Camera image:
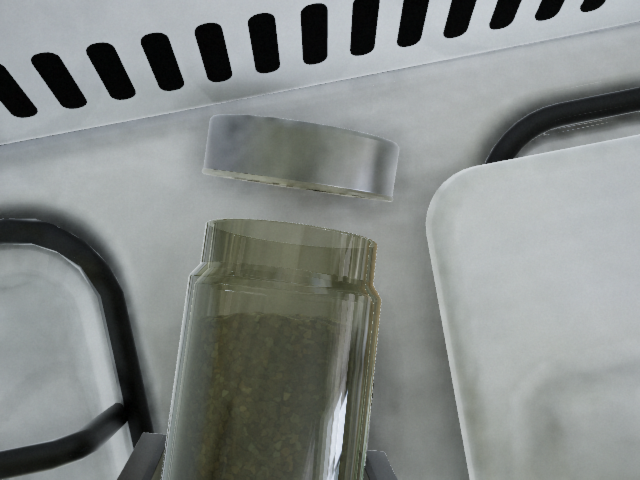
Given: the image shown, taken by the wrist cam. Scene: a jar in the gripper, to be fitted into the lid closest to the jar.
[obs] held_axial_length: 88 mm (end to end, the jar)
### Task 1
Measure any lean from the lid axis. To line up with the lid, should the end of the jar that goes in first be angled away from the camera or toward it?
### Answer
toward

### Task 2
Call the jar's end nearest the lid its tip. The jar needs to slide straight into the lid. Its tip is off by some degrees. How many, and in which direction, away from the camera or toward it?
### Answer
11 degrees, away from the camera.

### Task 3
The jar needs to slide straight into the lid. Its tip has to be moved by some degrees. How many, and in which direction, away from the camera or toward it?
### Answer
11 degrees, toward the camera.
